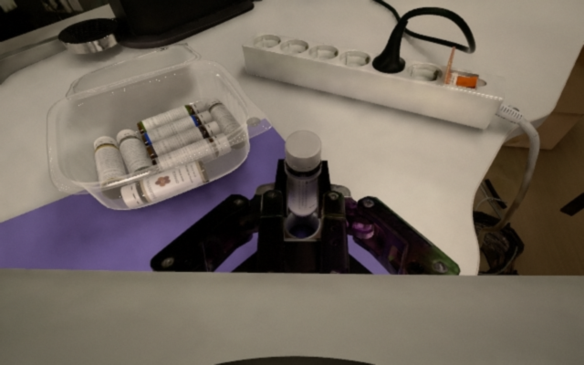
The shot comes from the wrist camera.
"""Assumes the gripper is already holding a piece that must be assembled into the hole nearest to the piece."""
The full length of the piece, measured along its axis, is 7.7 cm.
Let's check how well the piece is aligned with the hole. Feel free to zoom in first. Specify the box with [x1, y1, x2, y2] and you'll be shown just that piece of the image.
[230, 110, 390, 270]
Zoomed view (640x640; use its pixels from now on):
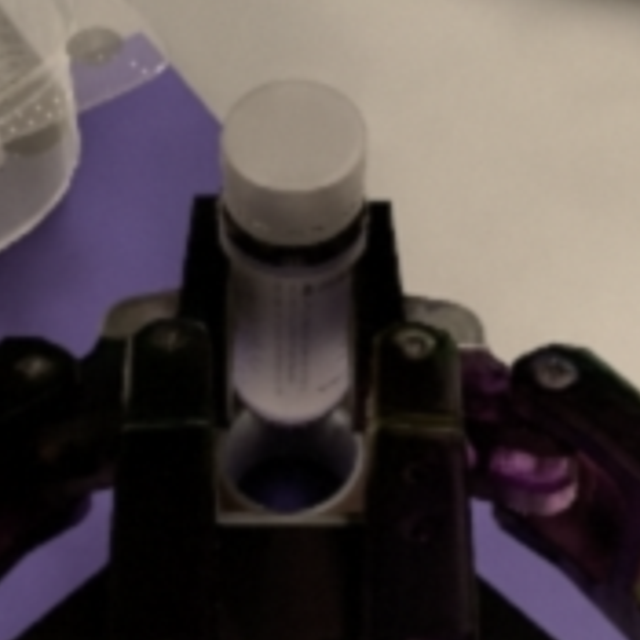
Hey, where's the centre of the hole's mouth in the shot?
[291, 451]
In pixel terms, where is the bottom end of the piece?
[291, 377]
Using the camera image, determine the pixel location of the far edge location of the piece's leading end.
[290, 327]
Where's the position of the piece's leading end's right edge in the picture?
[349, 377]
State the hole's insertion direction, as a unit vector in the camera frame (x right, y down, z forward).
[0.04, 0.62, 0.78]
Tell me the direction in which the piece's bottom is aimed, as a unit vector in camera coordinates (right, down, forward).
[0.03, 0.52, 0.85]
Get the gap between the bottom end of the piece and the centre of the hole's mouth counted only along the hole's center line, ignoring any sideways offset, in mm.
12.6
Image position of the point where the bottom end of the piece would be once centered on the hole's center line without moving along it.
[290, 418]
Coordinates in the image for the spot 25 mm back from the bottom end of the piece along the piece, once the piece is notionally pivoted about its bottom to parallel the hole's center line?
[290, 300]
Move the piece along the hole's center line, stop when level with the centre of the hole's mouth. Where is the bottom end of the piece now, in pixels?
[291, 412]
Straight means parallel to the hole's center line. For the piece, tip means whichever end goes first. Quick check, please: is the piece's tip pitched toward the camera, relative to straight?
No
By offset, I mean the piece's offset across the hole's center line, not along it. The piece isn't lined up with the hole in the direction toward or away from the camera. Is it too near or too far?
Too far
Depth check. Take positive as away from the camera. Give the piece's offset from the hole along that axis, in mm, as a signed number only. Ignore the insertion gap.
+9.5
